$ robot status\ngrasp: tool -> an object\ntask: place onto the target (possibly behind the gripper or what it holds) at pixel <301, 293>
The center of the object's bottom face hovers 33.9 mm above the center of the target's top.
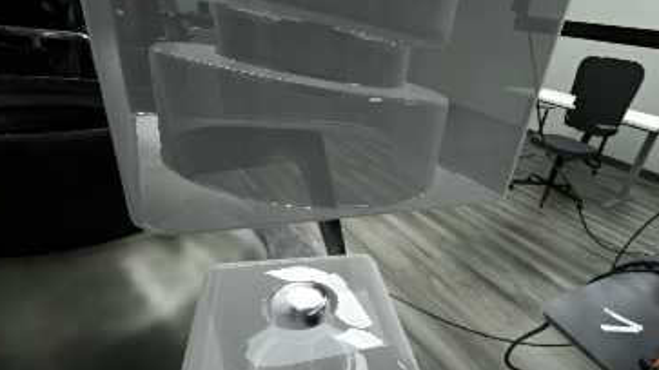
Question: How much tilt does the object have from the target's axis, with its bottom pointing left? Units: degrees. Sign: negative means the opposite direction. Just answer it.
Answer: 3

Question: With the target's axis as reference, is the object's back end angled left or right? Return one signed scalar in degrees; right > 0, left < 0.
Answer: 3
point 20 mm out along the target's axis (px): (298, 215)
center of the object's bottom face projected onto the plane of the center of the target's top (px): (313, 307)
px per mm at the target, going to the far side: 2.9

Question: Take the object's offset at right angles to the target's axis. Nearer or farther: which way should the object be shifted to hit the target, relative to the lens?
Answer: Farther
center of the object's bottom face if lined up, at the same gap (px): (296, 145)

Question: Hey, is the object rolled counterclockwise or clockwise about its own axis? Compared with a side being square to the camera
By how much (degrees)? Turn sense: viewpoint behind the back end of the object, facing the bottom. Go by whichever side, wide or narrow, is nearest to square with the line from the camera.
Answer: 21 degrees counterclockwise

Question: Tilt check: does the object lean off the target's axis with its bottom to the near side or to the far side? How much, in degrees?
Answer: 3 degrees to the near side
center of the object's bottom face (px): (313, 155)
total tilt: 4 degrees
